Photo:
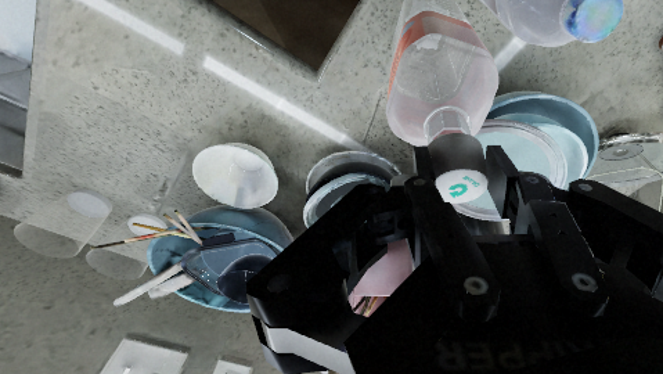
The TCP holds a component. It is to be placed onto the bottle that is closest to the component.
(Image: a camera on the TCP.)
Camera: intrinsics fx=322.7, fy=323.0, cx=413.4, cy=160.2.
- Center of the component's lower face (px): [453, 153]
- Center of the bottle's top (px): [450, 146]
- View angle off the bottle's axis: 34°
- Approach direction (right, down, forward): [-0.02, -0.59, 0.81]
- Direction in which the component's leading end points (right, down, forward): [-0.04, -0.75, 0.66]
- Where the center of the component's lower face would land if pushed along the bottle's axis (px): [449, 135]
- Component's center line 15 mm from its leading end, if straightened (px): [456, 170]
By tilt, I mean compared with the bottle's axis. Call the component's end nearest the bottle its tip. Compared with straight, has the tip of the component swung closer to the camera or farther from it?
closer
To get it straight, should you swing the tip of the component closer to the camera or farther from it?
farther
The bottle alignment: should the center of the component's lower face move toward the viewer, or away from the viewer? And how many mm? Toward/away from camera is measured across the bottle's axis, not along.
8.2 mm away
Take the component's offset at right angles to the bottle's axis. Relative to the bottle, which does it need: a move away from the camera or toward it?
away
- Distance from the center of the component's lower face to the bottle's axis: 8.2 mm
